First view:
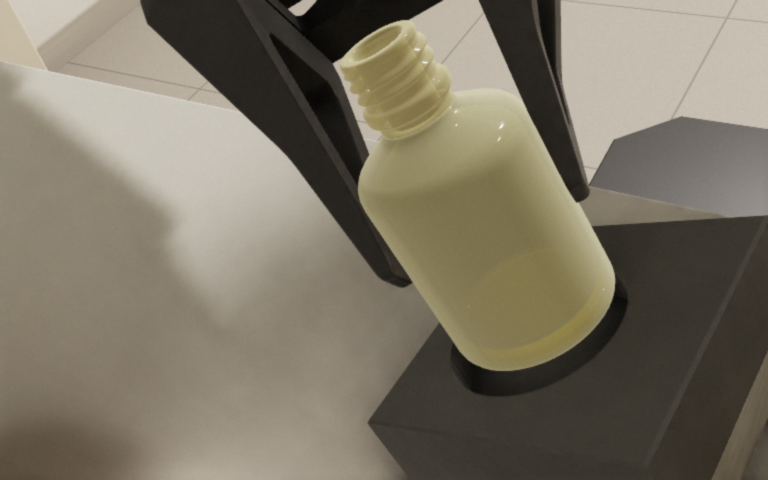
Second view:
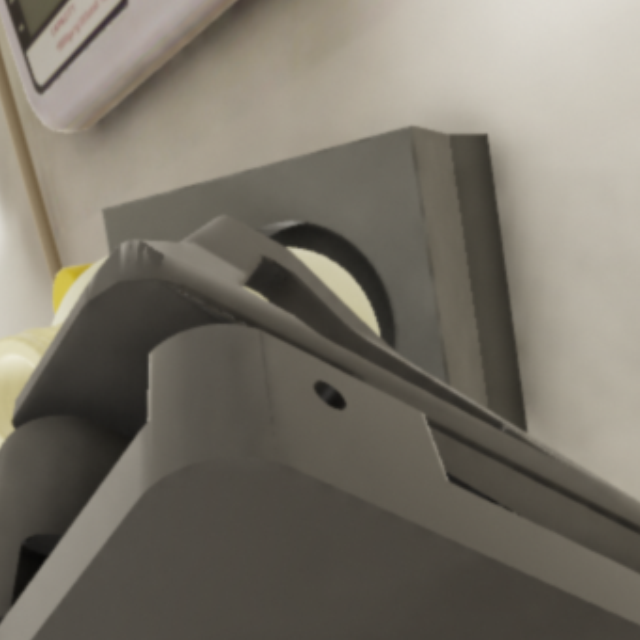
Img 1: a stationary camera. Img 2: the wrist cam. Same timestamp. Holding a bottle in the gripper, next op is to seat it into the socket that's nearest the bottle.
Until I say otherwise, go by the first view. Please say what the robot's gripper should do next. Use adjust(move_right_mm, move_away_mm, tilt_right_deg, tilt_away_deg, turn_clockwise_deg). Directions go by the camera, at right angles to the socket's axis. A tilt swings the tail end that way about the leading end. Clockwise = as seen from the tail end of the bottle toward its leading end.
adjust(-1.8, -2.6, 0, 2, 0)
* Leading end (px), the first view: (536, 311)
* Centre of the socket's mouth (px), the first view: (535, 324)
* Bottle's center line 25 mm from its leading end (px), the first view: (487, 230)
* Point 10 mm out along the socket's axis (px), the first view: (516, 292)
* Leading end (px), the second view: (293, 349)
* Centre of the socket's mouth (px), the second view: (290, 334)
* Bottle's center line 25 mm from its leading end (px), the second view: (221, 362)
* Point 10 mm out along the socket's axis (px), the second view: (265, 339)
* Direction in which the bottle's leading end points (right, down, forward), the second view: [0.55, -0.12, 0.82]
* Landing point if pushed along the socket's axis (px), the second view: (296, 349)
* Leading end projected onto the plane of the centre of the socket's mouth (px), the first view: (538, 314)

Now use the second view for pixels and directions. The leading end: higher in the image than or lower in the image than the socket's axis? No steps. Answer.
Lower

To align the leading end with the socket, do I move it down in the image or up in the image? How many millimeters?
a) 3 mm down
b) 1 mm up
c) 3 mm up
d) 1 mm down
c
